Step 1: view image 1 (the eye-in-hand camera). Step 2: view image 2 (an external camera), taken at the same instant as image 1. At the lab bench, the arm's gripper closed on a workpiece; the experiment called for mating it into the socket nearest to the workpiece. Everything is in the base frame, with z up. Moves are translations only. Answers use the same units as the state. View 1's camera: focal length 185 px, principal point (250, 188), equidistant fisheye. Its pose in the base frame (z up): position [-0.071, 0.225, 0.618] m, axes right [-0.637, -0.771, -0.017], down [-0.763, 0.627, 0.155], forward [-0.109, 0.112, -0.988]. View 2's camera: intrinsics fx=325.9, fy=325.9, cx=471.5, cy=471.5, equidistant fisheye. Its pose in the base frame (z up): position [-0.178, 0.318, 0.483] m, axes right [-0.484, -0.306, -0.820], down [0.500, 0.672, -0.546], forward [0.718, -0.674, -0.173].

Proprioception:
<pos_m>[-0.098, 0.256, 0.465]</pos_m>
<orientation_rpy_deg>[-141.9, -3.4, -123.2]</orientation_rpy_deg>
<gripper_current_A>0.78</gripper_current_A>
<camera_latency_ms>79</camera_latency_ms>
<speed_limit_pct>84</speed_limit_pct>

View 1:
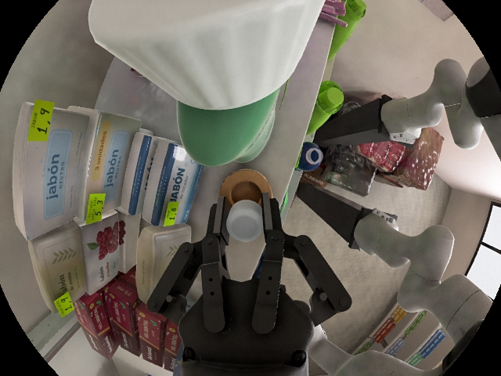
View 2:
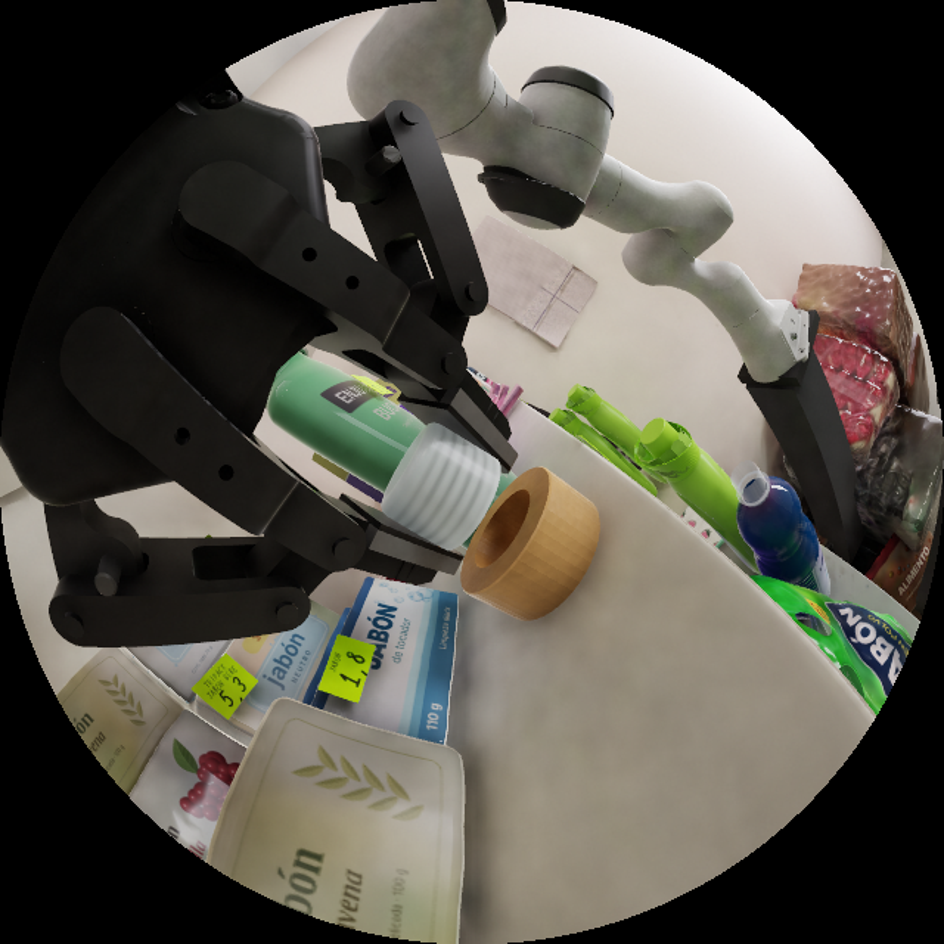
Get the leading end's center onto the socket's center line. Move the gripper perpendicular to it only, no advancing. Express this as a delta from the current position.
[0.012, -0.008, 0.000]
